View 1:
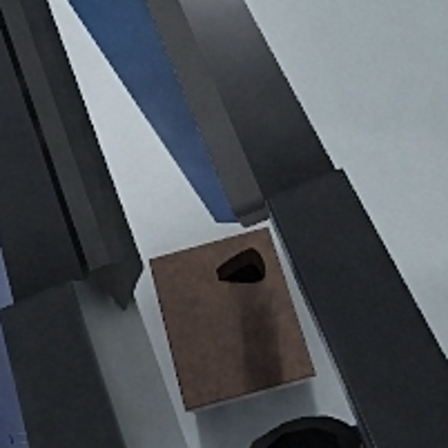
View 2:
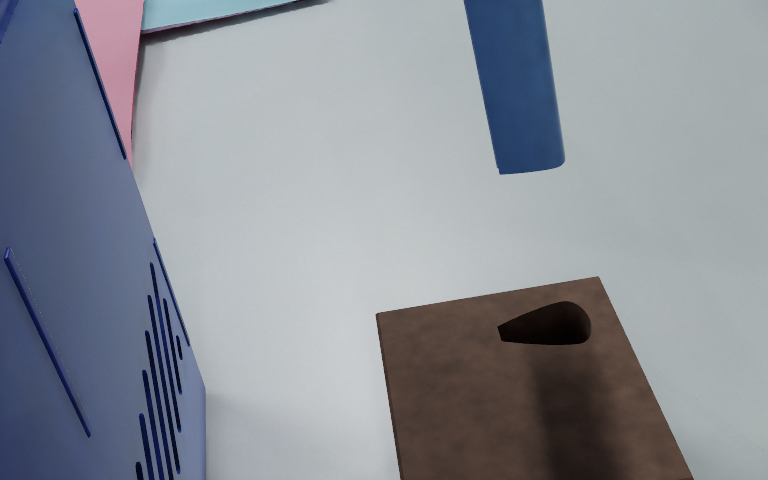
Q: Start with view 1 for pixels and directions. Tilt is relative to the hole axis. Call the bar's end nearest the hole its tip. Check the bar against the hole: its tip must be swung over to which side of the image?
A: Left
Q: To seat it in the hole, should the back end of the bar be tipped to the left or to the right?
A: right
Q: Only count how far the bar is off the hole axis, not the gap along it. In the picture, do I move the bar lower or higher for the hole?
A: Move it lower in the picture.
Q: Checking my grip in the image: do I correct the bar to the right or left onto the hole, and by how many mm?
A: Right, 1.8 mm
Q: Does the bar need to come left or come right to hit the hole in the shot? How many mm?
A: Right, 1.8 mm
